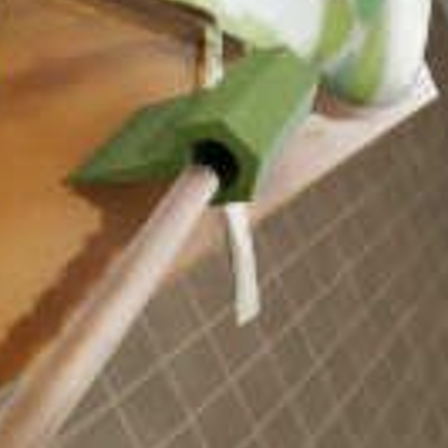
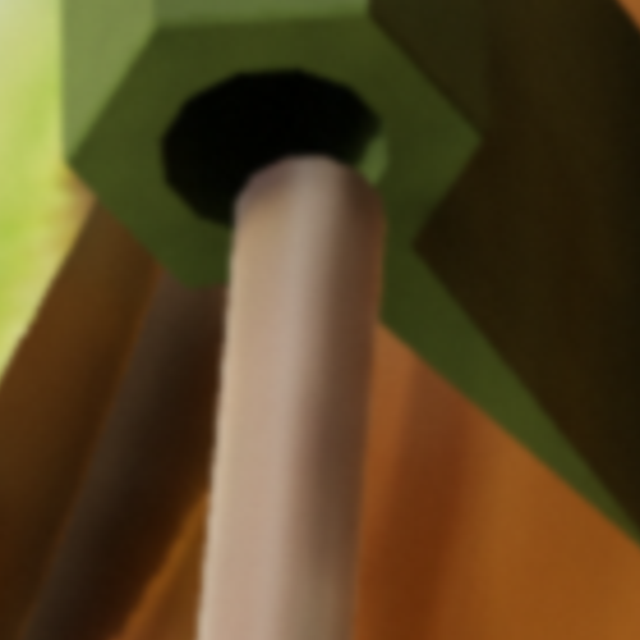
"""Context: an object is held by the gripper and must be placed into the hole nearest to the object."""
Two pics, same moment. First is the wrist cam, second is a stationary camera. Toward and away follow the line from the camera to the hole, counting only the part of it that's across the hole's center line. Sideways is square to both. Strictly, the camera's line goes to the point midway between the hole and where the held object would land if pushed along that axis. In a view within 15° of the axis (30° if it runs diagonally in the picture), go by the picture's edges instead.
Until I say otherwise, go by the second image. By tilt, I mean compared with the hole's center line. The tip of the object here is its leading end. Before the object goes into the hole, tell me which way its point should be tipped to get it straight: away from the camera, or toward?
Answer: Toward

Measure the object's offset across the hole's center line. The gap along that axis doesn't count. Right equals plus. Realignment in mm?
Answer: -2.2 mm

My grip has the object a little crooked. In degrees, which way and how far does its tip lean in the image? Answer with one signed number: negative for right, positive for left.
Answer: -4°

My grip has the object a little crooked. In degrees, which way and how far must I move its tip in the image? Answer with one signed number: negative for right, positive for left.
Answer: 4°

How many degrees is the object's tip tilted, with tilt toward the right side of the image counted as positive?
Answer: 4°

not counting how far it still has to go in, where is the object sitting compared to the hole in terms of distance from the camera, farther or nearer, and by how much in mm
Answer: farther, 0.7 mm

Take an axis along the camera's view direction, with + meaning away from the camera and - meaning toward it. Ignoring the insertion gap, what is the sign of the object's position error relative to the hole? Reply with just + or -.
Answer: +
